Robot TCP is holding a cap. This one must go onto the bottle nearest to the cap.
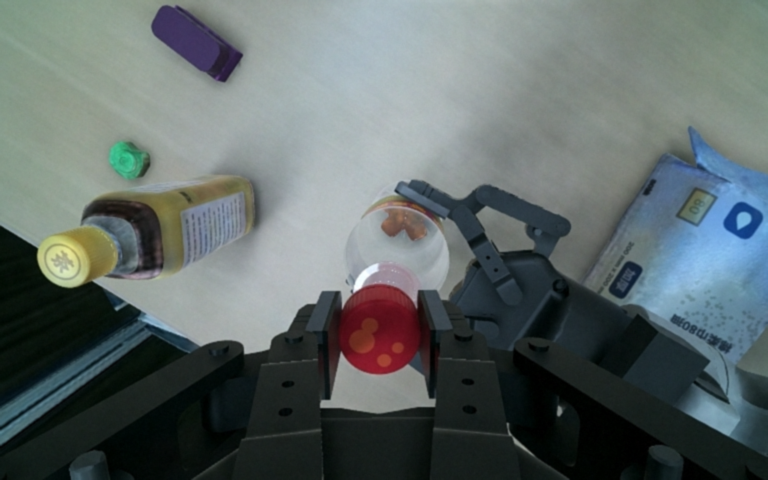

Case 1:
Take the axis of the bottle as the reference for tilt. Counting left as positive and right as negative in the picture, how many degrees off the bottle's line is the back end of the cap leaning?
-6°

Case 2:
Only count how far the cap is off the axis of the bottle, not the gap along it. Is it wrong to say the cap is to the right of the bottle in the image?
Yes

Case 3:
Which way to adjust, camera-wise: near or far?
Far.

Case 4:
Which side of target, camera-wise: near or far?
Near.
